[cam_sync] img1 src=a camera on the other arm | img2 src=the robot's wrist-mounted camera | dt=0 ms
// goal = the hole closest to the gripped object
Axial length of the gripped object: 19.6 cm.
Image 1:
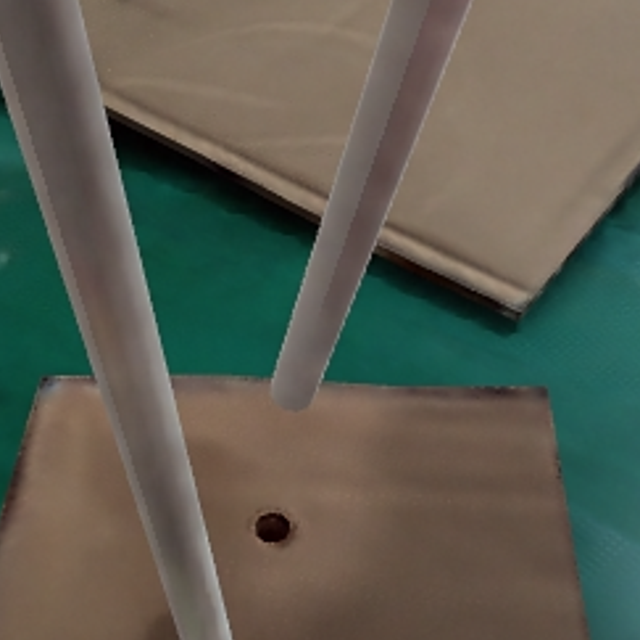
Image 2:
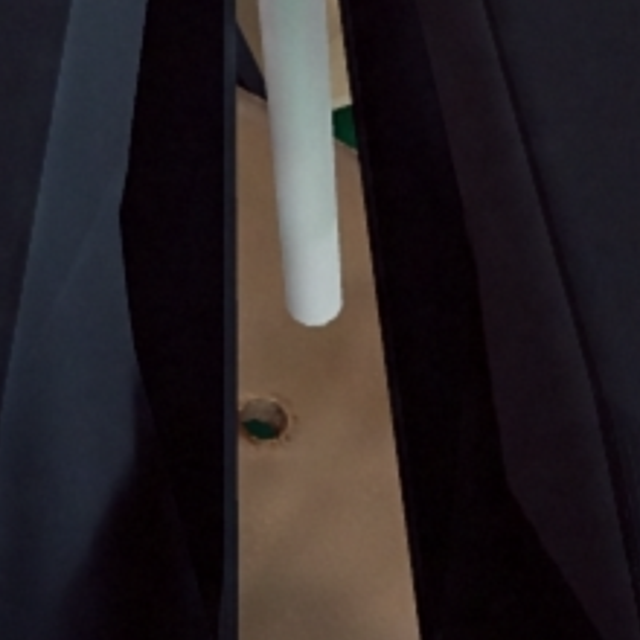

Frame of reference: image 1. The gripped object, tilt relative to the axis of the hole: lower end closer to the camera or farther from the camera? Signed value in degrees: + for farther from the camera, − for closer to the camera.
12
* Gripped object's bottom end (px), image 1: (290, 395)

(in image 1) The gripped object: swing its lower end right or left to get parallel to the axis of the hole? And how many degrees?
Right, 11 deg

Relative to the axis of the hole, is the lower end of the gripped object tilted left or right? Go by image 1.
Left
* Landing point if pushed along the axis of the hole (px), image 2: (260, 441)
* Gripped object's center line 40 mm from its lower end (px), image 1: (401, 82)
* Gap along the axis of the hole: 22.9 mm
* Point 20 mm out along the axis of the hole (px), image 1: (269, 419)
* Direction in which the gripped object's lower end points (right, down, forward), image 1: [-0.16, 0.46, 0.87]
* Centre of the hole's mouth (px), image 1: (272, 528)
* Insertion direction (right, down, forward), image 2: [-0.18, 0.66, 0.73]
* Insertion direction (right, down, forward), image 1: [0.03, 0.63, 0.77]
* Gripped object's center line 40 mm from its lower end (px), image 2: (293, 22)
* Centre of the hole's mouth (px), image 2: (263, 419)

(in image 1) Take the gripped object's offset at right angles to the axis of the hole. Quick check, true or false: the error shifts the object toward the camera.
False
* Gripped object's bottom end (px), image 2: (314, 305)
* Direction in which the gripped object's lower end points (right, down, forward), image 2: [0.08, 0.61, 0.79]
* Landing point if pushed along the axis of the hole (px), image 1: (291, 523)
